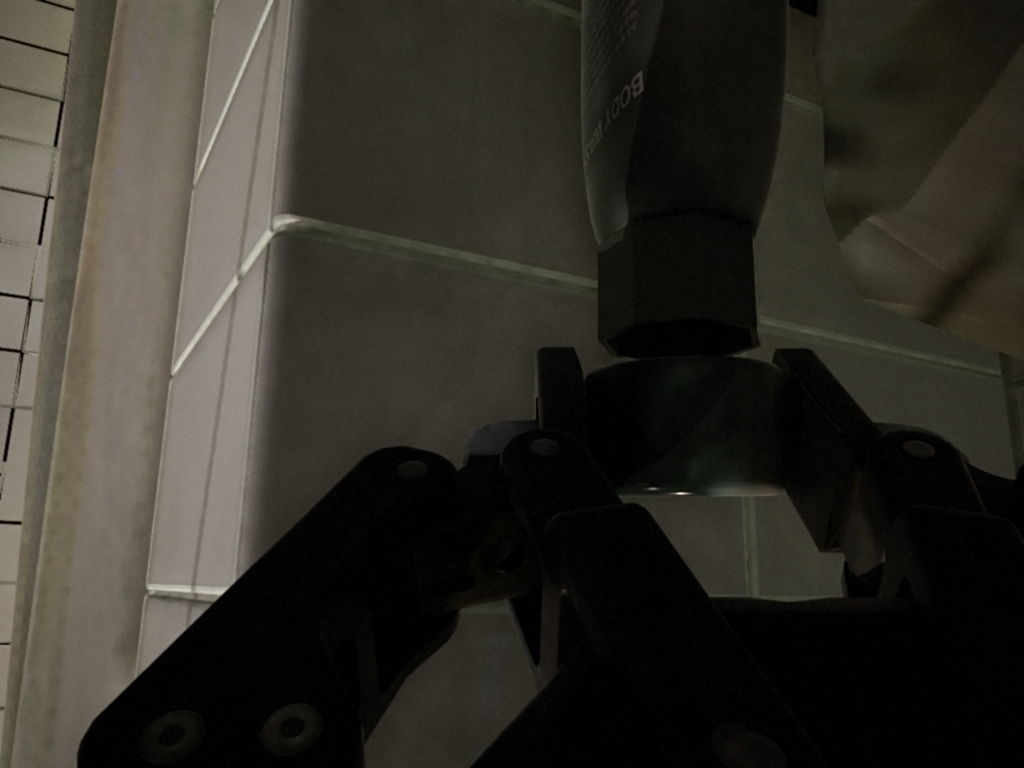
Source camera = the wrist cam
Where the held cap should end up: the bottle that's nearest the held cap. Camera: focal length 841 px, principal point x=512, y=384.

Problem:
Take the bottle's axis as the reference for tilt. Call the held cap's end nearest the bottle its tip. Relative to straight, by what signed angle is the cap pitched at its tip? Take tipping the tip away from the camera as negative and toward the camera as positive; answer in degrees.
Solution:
+7°
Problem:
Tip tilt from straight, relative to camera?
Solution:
7° toward the camera.
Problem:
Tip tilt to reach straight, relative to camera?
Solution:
7° away from the camera.
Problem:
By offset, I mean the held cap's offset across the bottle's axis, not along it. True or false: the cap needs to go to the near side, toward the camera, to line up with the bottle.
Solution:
False
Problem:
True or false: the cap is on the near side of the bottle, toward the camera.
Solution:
True
